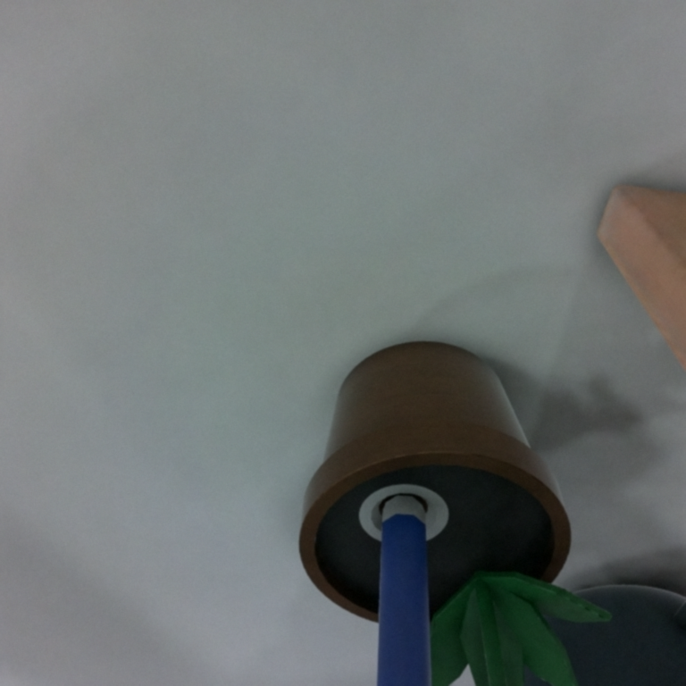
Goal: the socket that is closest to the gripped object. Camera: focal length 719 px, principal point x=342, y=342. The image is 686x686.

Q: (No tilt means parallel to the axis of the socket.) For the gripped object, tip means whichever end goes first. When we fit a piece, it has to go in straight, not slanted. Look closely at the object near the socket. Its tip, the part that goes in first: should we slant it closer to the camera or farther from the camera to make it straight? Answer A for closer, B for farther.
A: A
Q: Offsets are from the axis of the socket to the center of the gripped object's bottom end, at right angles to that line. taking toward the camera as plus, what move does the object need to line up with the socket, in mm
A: -4.4 mm
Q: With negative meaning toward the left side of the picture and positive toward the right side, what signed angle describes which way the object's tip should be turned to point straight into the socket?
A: -2°
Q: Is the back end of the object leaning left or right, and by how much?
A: Left, 2°
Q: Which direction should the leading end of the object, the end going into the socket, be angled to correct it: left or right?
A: left
